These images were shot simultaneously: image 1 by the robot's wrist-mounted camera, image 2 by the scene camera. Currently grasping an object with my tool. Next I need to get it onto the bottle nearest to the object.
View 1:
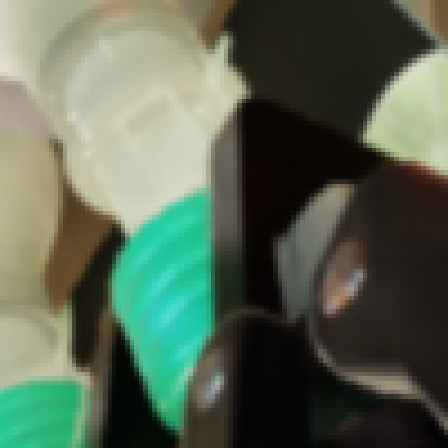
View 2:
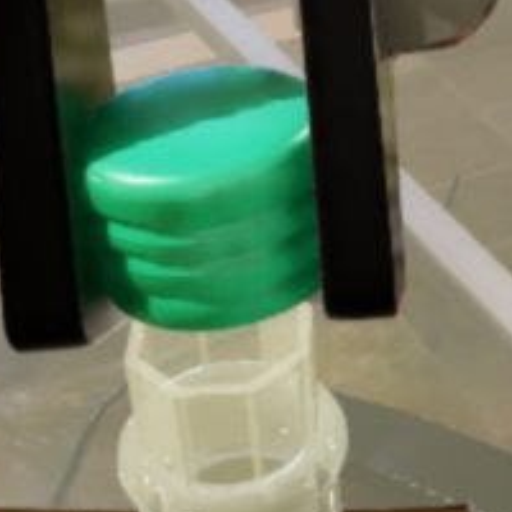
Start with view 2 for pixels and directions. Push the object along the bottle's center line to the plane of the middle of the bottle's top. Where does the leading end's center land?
[235, 311]
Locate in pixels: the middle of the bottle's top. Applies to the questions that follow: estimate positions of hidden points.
[220, 333]
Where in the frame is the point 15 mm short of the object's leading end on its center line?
[202, 138]
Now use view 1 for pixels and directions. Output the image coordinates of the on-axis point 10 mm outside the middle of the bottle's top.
[252, 282]
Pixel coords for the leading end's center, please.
[218, 254]
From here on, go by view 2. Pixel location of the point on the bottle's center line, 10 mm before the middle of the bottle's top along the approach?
[211, 258]
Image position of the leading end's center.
[229, 261]
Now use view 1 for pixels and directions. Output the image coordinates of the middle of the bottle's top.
[215, 223]
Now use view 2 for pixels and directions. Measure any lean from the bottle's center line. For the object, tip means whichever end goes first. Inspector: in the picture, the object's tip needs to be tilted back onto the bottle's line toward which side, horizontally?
Left
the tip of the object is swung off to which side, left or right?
right
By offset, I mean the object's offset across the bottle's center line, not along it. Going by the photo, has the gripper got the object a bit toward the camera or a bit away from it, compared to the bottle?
A bit away from the camera, 3.3 mm.
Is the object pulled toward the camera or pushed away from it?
pushed
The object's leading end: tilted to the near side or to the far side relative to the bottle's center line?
Near side
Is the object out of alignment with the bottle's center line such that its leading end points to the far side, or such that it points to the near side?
Near side
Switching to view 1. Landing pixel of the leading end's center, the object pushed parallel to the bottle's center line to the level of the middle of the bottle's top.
[193, 214]
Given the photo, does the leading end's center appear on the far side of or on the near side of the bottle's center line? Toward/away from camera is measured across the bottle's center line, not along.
Near side
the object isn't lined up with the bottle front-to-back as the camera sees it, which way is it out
forward, toward the camera
